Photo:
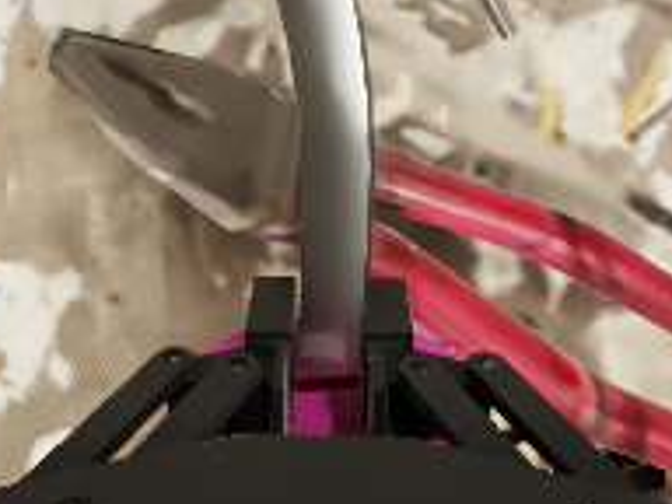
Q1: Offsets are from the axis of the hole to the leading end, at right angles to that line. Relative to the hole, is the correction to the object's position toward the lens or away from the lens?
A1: Away from the lens

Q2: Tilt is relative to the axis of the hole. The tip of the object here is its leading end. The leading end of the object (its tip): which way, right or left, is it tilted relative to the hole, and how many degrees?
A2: Right, 3°

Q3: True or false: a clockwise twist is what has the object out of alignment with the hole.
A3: True

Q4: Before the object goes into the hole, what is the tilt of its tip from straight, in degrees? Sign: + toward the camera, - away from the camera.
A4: -7°

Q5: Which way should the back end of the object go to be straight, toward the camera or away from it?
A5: Away from the camera, by 7°.
